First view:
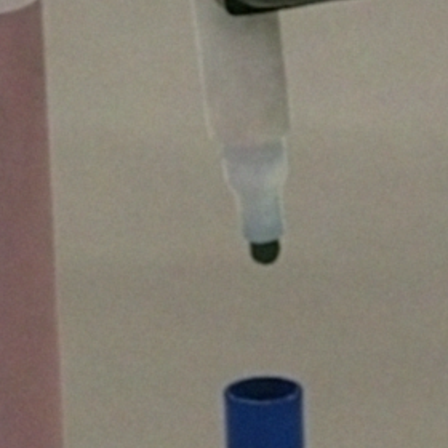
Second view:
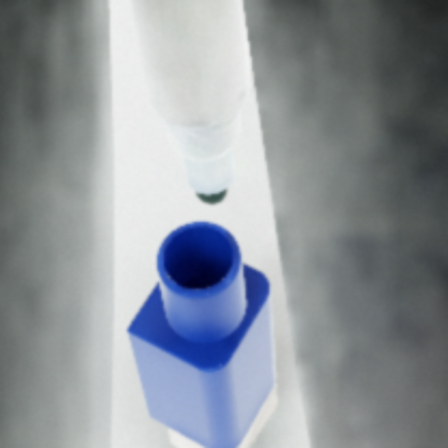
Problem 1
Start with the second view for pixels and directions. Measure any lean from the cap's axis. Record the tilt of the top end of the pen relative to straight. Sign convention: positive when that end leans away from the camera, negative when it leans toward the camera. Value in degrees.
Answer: 5°
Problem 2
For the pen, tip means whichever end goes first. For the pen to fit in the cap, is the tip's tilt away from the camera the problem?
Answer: No
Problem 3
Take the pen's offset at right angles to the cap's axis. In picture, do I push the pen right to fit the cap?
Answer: No
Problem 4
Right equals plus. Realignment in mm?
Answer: -2.3 mm
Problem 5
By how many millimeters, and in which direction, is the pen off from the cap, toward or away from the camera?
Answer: 1.8 mm toward the camera
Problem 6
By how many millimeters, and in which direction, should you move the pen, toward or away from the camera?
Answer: 1.8 mm away from the camera
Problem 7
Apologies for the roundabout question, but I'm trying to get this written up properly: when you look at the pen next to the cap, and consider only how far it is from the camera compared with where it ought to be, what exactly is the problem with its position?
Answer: It's too close to the camera
